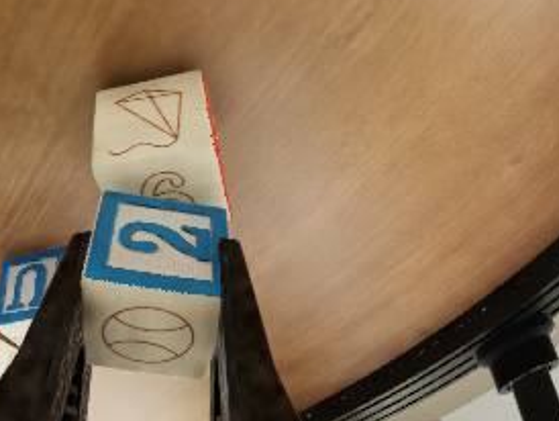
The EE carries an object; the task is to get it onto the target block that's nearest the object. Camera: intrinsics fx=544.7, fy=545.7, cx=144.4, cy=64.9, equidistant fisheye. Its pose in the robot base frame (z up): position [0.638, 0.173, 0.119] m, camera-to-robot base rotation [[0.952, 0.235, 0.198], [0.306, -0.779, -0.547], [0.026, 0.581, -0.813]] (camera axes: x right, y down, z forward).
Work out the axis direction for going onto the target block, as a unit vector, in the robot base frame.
[0.00, 0.00, -1.00]
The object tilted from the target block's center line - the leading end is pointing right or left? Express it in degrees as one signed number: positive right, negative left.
5
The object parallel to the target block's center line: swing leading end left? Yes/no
yes
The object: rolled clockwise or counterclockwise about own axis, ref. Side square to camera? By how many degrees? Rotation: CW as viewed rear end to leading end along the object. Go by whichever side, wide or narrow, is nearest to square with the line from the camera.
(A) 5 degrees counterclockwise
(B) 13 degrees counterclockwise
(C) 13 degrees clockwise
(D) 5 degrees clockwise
D
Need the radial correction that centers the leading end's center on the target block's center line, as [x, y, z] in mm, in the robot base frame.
[-0.5, 9.5, 0.0]
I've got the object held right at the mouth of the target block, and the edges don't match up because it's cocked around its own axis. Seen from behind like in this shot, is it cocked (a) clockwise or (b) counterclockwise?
a
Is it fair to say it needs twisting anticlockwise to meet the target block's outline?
Yes
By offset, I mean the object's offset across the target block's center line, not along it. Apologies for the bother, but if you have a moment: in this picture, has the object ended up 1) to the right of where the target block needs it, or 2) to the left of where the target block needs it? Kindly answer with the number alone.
2
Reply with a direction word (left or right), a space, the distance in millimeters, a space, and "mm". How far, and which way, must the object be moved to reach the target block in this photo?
right 3.0 mm
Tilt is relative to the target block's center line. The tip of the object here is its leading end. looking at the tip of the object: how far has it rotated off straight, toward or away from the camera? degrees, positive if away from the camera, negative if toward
+13°
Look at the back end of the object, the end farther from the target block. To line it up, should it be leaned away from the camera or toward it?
Away
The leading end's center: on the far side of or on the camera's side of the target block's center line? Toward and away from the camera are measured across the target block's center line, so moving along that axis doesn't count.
far side
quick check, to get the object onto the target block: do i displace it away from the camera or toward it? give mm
toward the camera, 9.0 mm
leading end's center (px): (156, 243)
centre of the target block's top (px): (165, 199)
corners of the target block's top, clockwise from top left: (88, 170), (215, 145), (233, 223), (123, 243)
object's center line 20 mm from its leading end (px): (150, 301)
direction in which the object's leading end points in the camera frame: [0.07, -0.39, 0.92]
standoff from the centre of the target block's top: 6.8 mm
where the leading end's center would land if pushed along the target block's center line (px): (155, 222)
